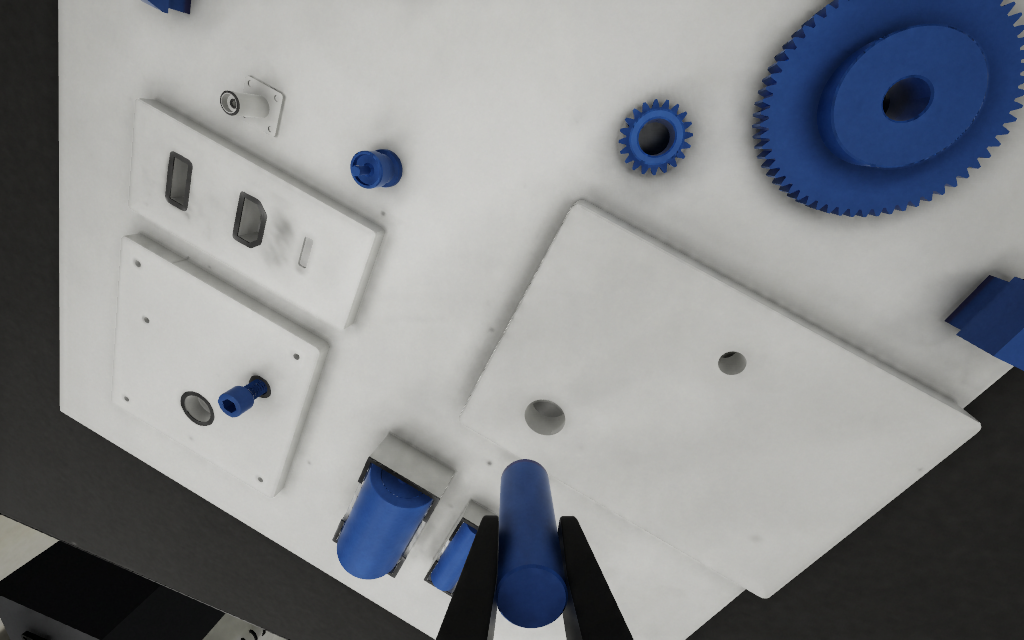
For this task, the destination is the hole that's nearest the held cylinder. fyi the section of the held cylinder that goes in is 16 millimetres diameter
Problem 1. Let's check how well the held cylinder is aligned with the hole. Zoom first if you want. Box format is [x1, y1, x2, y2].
[250, 260, 630, 640]
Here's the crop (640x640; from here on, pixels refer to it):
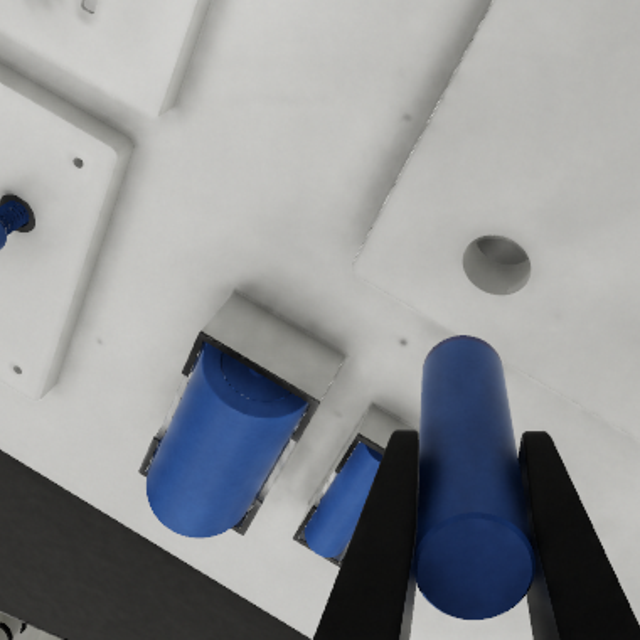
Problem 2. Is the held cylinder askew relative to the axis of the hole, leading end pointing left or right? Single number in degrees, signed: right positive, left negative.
-11
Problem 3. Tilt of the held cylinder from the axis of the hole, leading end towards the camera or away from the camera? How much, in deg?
16 deg away
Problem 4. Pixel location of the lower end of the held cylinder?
(462, 371)
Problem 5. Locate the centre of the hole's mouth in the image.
(496, 265)
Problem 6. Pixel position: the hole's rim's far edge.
(487, 293)
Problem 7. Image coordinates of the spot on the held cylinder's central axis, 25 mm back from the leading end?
(467, 449)
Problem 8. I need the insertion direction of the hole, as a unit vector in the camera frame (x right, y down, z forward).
[0.25, -0.35, 0.90]
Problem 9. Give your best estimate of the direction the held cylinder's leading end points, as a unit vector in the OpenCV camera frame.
[-0.01, -0.15, 0.99]
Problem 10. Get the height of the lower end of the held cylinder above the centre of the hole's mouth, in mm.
38.2
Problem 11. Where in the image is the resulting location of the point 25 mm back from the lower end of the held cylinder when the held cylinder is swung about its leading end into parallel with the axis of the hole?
(429, 473)
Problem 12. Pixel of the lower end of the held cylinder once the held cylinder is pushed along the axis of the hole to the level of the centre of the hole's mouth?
(497, 265)
